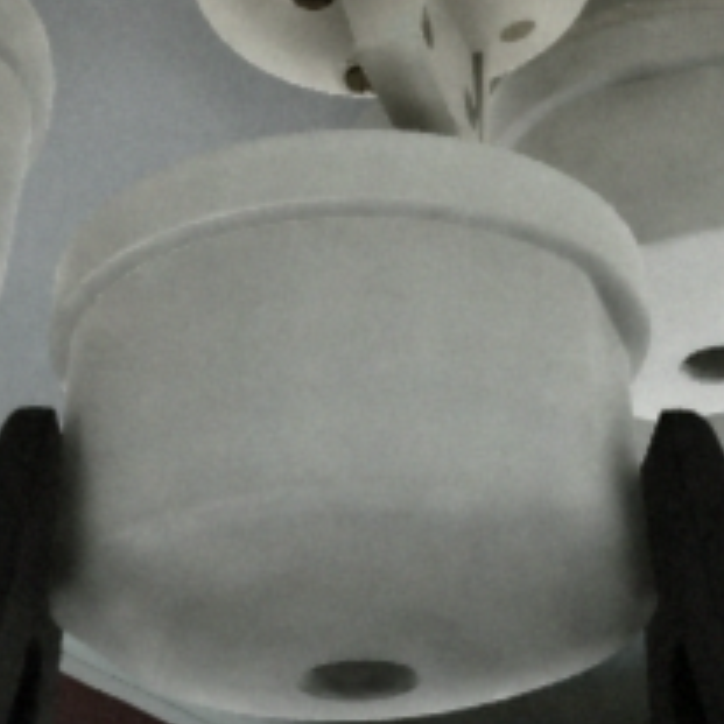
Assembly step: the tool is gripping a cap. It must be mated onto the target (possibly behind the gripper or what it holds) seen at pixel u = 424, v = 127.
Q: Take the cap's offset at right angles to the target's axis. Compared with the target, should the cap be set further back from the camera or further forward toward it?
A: Further back
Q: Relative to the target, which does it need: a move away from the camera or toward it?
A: away
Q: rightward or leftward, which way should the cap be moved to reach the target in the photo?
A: rightward
